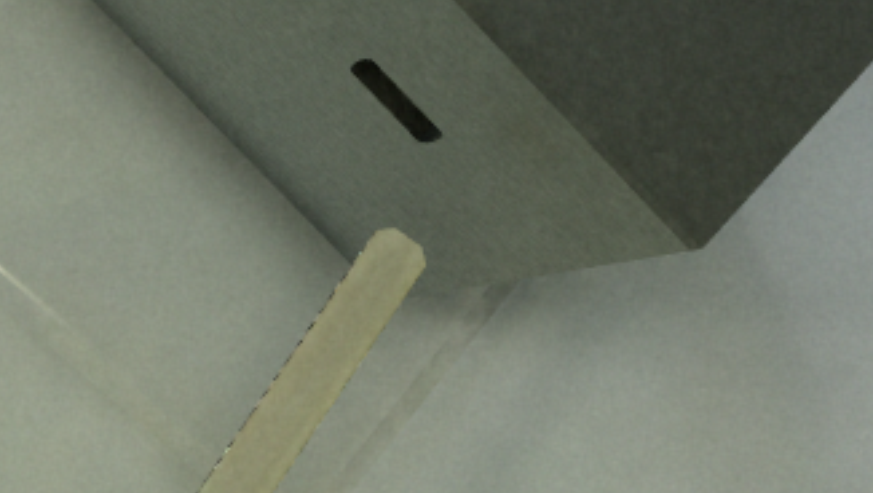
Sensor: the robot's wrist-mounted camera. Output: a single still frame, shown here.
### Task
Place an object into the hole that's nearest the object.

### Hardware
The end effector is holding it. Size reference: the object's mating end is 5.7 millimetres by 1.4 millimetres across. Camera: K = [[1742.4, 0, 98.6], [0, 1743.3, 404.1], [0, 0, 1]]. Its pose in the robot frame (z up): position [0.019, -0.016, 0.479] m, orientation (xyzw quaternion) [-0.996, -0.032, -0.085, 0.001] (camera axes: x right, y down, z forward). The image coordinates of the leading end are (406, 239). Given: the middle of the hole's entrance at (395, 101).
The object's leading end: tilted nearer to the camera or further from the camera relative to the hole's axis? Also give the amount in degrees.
1.0 degrees further
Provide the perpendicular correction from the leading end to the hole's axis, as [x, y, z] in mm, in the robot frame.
[-6.9, 5.9, -2.4]
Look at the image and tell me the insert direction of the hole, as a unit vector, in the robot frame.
[0.65, 0.76, 0.00]
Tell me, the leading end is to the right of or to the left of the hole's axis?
Right
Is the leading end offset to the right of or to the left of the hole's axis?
Right
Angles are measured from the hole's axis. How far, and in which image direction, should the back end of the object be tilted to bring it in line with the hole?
8.4° to the left
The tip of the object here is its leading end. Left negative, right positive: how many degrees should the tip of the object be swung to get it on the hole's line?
8.4°
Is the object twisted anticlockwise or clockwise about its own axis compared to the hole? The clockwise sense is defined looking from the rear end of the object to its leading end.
Anticlockwise
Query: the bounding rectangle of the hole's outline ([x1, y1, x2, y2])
[347, 55, 445, 145]
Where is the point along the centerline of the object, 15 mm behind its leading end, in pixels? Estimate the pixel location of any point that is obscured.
(315, 372)
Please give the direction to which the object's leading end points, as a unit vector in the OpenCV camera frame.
[0.57, -0.81, 0.14]
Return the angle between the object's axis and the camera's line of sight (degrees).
72.0
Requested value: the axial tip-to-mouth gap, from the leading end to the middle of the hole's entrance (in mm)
9.1
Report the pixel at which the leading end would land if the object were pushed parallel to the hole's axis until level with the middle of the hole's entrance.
(473, 168)
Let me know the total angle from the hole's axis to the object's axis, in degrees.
8.5
